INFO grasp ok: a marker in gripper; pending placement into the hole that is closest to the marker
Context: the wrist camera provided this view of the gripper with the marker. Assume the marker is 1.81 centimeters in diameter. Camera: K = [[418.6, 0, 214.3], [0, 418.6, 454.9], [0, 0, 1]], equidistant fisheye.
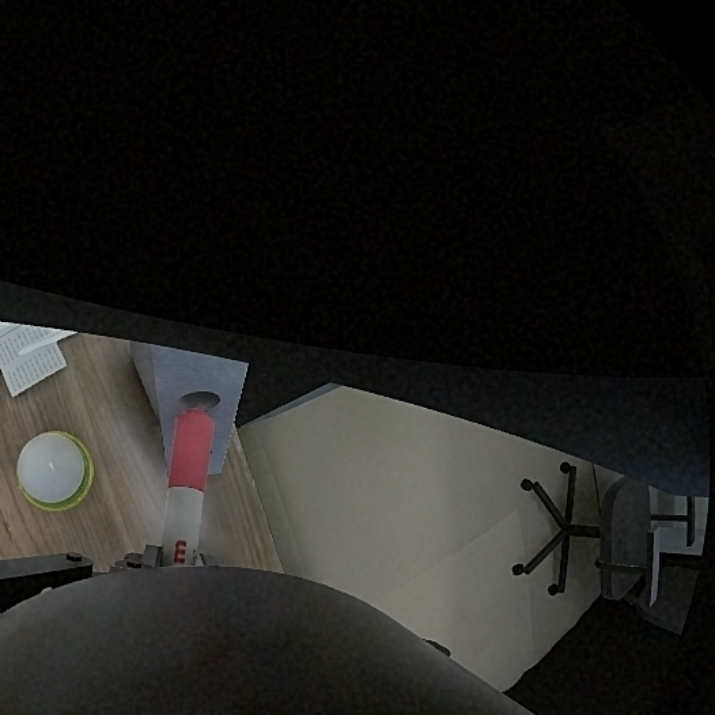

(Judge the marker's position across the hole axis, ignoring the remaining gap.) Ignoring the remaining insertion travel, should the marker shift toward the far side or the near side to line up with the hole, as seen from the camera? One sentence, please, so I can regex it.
It should shift toward the near side.
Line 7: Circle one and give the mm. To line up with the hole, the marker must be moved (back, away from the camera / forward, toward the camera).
Forward, toward the camera, 4.1 mm
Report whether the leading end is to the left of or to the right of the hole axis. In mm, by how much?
Left, 1.3 mm
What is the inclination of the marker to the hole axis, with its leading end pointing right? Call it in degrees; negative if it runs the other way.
+14
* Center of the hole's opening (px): (198, 402)
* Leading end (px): (196, 412)
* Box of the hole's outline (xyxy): [175, 391, 220, 412]
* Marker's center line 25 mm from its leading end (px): (189, 462)
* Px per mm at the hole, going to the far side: 1.0
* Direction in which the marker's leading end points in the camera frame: [0.11, -0.93, 0.34]
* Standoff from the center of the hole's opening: 3.1 mm
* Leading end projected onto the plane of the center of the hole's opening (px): (195, 406)
